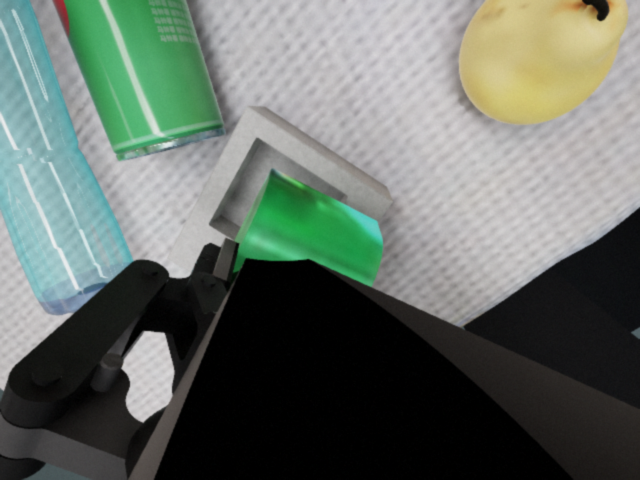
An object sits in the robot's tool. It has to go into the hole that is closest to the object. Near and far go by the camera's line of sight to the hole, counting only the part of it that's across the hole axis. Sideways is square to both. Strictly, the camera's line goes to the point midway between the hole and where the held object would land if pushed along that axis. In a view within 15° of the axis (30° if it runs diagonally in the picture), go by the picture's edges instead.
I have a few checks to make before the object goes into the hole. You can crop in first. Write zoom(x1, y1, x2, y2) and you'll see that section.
zoom(190, 80, 520, 410)
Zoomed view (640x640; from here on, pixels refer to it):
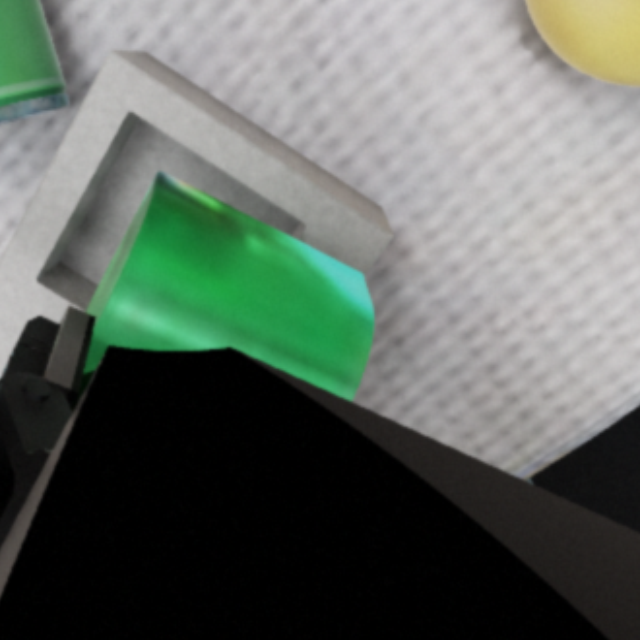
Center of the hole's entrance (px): (167, 253)
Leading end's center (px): (211, 313)
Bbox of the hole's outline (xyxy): [35, 109, 307, 382]
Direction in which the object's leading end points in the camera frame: [-0.03, -0.51, 0.86]
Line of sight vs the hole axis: 18°
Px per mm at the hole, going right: 3.2
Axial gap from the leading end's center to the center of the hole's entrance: 29 mm
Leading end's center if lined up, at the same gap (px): (147, 279)
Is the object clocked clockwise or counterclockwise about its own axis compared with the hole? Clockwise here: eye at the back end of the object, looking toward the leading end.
Counterclockwise
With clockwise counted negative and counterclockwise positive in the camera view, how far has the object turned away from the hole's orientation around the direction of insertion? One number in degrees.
+3°
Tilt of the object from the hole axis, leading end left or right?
Left
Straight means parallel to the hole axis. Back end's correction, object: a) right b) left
b
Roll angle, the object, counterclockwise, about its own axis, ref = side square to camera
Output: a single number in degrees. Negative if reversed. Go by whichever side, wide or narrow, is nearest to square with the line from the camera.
-26
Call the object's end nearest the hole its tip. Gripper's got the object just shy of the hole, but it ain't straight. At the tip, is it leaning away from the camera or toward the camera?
Toward
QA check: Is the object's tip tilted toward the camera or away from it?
The tip is tilted 7° toward the camera.
